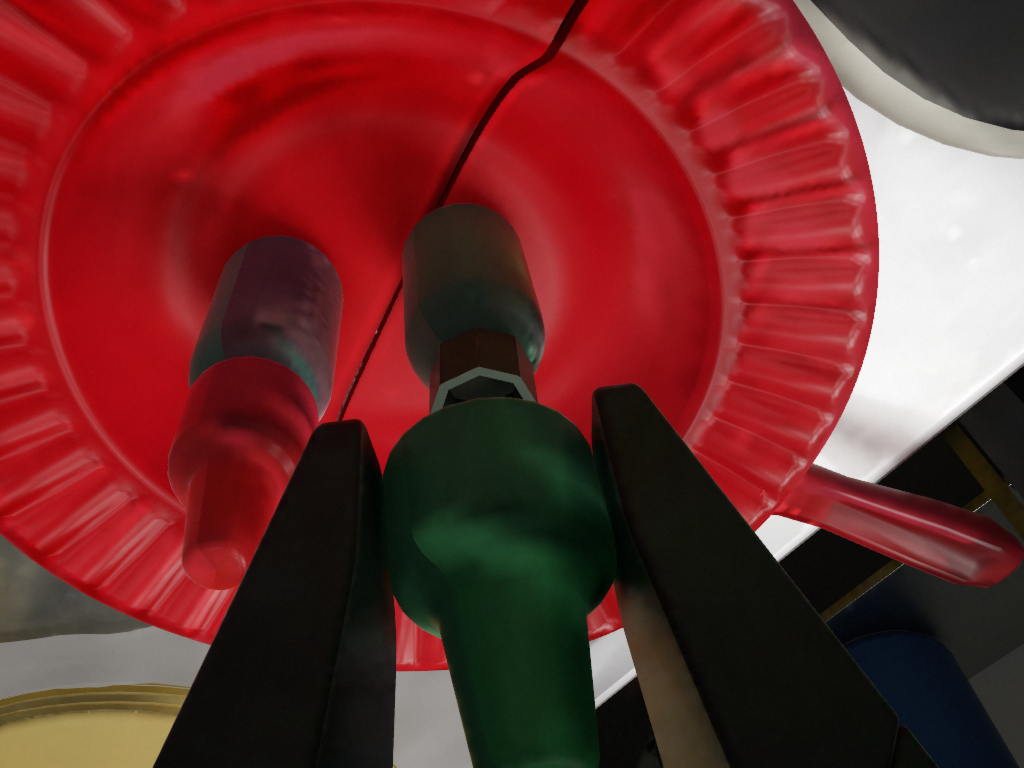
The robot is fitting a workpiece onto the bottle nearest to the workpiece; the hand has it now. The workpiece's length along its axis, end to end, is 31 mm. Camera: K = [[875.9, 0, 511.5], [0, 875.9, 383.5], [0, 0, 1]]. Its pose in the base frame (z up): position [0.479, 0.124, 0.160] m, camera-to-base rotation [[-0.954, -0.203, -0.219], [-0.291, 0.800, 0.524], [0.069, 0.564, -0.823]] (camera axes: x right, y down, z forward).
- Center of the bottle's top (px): [483, 412]
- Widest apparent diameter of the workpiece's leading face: 210 px
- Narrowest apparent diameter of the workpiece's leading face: 145 px
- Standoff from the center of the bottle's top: 37.7 mm
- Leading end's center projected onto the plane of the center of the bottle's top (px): [474, 285]

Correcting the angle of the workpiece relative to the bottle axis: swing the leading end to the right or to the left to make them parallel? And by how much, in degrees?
Right, 1°

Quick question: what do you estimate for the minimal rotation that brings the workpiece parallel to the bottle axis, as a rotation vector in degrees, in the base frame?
[6, 3, 0]

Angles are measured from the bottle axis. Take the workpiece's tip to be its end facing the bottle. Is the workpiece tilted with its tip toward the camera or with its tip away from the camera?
It's tilted 6° with its tip toward the camera.

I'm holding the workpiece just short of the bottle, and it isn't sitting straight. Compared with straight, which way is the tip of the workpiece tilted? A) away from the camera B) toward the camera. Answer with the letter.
B

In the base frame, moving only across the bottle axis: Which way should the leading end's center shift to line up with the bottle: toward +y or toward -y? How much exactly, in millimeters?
+y, 19.7 mm

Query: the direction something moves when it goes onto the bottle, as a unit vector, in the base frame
[0.00, 0.00, -1.00]

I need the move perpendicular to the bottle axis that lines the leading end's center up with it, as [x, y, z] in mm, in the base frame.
[-6.8, 19.7, 0.0]

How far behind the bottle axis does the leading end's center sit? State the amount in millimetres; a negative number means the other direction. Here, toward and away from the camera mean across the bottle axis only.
-20.9
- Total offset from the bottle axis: 20.9 mm
